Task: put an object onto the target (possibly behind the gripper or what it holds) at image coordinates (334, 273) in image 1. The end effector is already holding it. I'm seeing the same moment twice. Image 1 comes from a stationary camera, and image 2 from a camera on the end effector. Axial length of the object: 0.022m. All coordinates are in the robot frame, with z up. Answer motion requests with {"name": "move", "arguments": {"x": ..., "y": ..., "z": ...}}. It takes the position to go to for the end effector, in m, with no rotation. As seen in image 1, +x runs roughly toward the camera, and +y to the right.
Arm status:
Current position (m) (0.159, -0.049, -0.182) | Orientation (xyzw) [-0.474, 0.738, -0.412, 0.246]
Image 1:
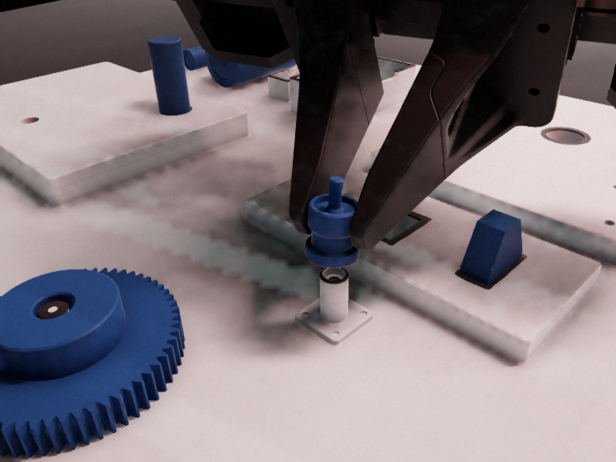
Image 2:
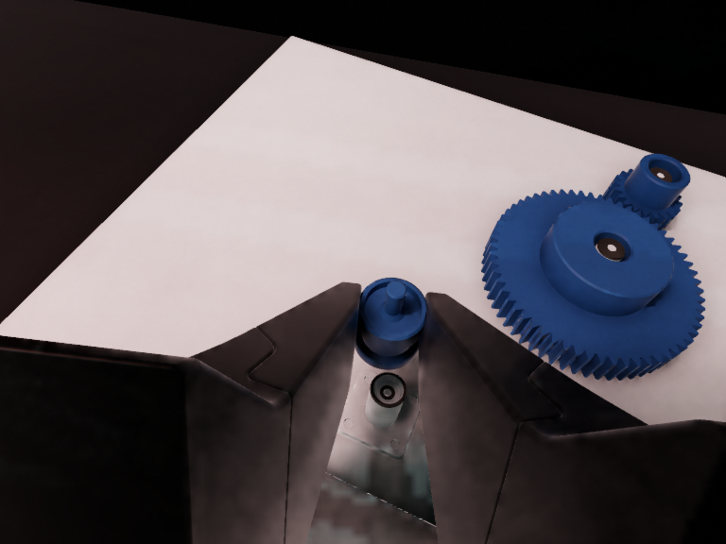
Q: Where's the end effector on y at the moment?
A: -0.049 m
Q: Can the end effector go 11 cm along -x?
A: {"name": "move", "arguments": {"x": 0.049, "y": -0.049, "z": -0.182}}
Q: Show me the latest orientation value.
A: [-0.474, 0.738, -0.412, 0.246]
